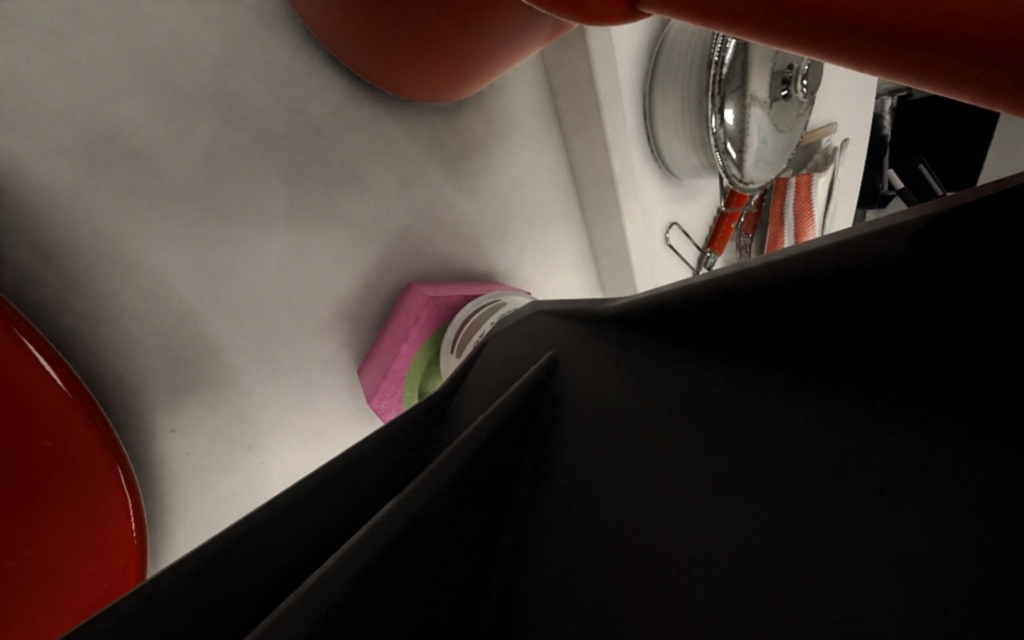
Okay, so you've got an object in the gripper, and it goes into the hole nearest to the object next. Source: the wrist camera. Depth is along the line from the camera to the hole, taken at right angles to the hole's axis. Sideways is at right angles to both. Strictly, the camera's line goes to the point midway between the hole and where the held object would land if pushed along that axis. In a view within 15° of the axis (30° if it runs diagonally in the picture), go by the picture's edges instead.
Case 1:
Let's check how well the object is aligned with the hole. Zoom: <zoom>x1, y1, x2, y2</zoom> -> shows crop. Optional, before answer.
<zoom>290, 140, 670, 520</zoom>
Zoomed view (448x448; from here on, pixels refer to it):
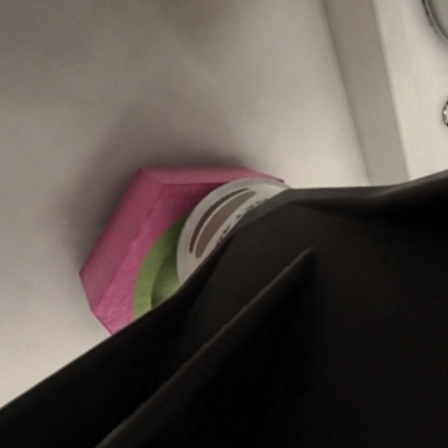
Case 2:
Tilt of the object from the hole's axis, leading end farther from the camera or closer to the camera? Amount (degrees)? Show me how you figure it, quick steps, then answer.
If it were straight, the object would be seen about 37° from end-on
It's seen about 24° from end-on
Its tail end leans 37 - 24 = 13° closer to the camera, so its leading end points farther from the camera
Answer: 13° farther
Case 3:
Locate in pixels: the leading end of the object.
(253, 254)
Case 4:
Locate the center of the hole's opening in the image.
(224, 287)
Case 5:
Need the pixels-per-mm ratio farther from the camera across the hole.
2.5
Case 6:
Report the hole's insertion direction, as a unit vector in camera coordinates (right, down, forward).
[-0.52, -0.26, 0.82]
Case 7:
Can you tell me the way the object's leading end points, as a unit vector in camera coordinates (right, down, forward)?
[-0.35, -0.12, 0.93]
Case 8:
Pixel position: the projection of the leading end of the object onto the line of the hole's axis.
(237, 298)
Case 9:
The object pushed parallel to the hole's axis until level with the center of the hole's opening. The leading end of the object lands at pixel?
(240, 245)
